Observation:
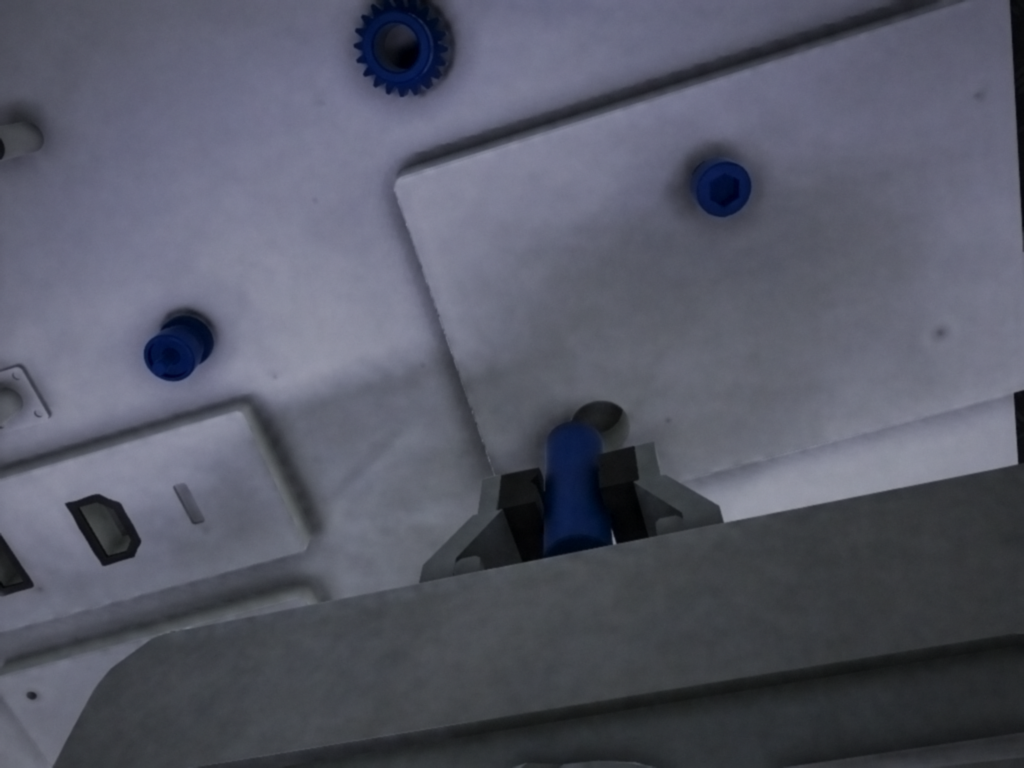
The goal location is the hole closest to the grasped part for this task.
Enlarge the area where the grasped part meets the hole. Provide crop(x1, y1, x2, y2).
crop(420, 360, 650, 590)
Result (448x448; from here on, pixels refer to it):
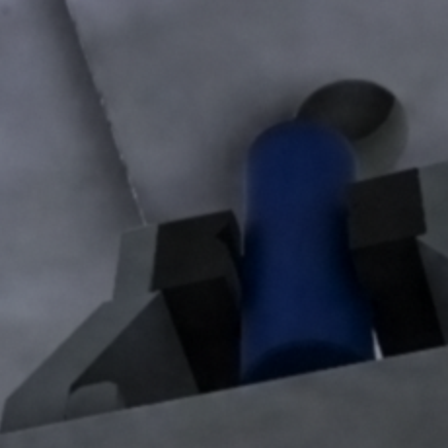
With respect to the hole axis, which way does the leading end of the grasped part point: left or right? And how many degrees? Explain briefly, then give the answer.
Leading end at (300, 165)
30 mm back along its center line: (305, 295)
If it were straight, that would be at (321, 276)
The difference has a component of 19.7 px left
At about 7.97 px/mm, that's 19.7 / 7.97 = 2.5 mm
Its back end leans asin(2.5 / 30) = 5° that way, so its leading end points right
So: 5° right
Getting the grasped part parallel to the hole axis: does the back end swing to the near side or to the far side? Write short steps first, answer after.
If it were straight, the grasped part would be seen about 28° from end-on
It's seen about 33° from end-on
Its back end leans 33 - 28 = 5° to the far side, so its leading end points to the near side
So: Near side
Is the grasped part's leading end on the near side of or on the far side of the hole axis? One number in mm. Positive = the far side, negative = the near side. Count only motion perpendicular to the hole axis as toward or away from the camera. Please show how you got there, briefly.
Leading end at (300, 165), hole at (350, 133)
Gap along the axis ≈ 4.8 mm
Pushed straight in, it lands at (297, 150)
Its miss has a component of 5.7 px to the far side
Scale that way ≈ 6.16 px/mm
Offset = 5.7 / 6.16 = 0.9 mm
So: +0.9
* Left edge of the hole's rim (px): (292, 145)
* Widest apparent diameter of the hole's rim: 117 px
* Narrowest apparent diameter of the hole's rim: 103 px
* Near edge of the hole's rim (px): (339, 81)
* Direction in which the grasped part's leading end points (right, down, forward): [0.05, -0.48, 0.87]
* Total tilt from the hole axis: 7°
